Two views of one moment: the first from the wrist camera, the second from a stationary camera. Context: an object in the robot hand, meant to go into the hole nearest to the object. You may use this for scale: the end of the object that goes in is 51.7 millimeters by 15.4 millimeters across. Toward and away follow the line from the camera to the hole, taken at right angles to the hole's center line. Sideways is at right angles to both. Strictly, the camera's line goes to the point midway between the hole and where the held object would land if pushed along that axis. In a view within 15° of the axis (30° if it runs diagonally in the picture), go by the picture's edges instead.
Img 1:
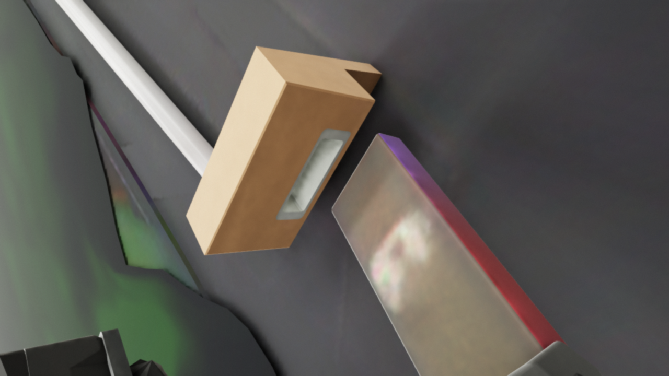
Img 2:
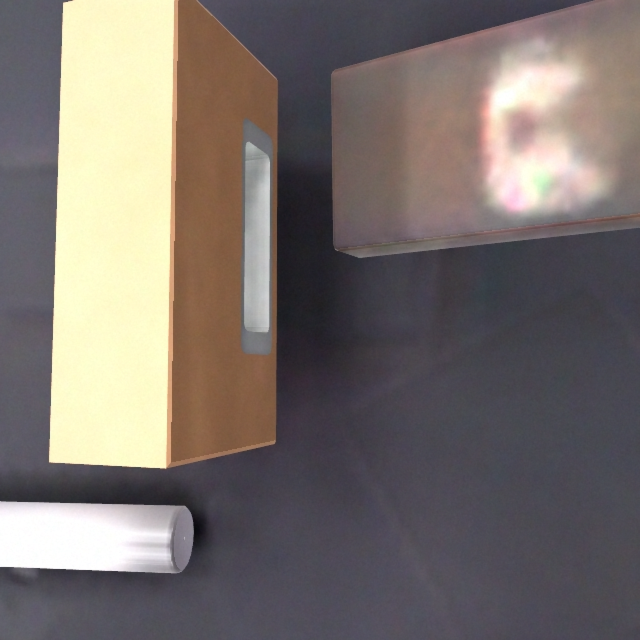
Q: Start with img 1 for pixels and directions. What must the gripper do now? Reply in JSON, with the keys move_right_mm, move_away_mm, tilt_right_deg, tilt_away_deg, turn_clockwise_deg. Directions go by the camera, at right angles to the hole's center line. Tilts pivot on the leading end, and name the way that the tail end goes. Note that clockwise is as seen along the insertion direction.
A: {"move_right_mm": -22.8, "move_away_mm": 4.4, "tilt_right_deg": 6, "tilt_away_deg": 9, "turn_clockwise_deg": 0}
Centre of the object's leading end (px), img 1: [363, 174]
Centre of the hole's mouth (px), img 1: [311, 177]
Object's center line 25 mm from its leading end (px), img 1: [384, 206]
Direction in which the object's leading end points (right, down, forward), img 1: [-0.36, -0.64, 0.68]
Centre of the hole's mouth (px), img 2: [257, 239]
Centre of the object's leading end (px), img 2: [342, 165]
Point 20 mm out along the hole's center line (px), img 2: [324, 234]
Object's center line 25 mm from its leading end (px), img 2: [424, 150]
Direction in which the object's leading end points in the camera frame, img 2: [-0.86, 0.05, 0.51]
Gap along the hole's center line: 22 mm
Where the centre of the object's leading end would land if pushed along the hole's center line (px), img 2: [271, 173]
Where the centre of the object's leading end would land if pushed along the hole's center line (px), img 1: [341, 148]
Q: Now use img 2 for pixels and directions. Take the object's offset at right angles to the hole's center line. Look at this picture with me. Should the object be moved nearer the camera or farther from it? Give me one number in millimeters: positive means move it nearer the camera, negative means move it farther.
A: +14 mm
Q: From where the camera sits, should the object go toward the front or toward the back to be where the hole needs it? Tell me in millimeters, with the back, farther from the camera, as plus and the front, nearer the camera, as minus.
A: -14 mm
